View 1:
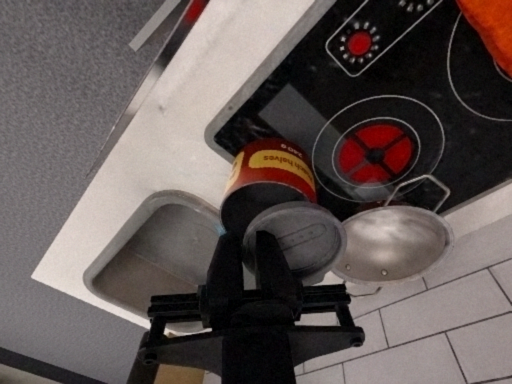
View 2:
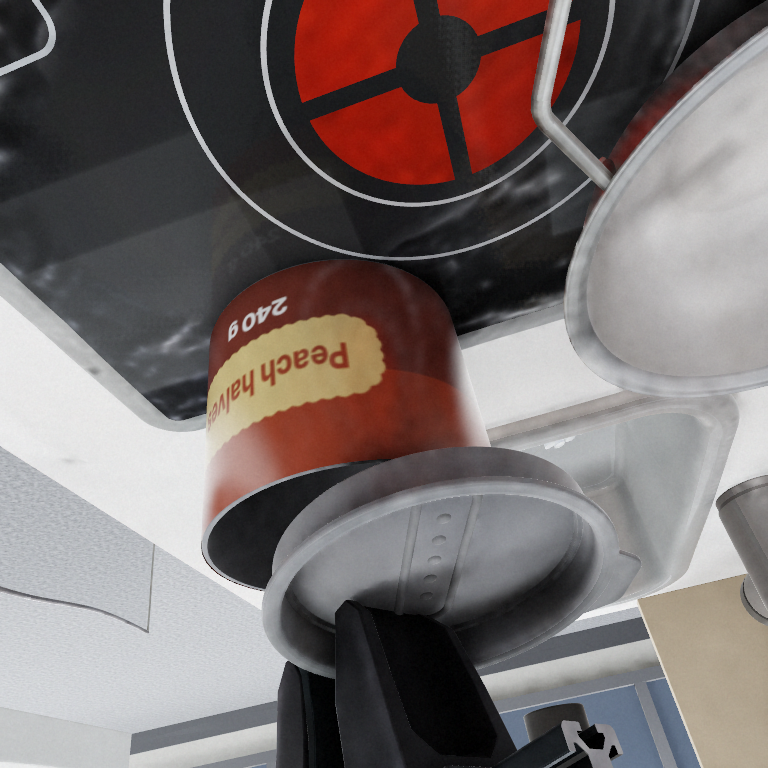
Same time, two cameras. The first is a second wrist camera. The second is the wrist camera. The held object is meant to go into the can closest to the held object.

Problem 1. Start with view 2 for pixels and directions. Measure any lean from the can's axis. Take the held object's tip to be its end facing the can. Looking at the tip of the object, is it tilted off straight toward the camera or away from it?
Away

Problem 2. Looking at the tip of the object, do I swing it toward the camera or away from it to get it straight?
Toward

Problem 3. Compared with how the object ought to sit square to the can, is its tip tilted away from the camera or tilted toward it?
Away from the camera

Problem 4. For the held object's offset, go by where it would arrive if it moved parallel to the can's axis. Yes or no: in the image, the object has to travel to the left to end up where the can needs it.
Yes

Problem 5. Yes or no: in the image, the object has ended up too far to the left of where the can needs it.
No

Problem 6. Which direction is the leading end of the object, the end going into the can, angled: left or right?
left

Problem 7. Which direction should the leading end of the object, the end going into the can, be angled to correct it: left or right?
right

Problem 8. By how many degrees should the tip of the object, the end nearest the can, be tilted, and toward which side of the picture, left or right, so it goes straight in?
1.9° to the right

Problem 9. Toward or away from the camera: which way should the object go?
Away from the camera

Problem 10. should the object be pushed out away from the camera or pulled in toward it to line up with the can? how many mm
pushed out away from the camera, 9 mm
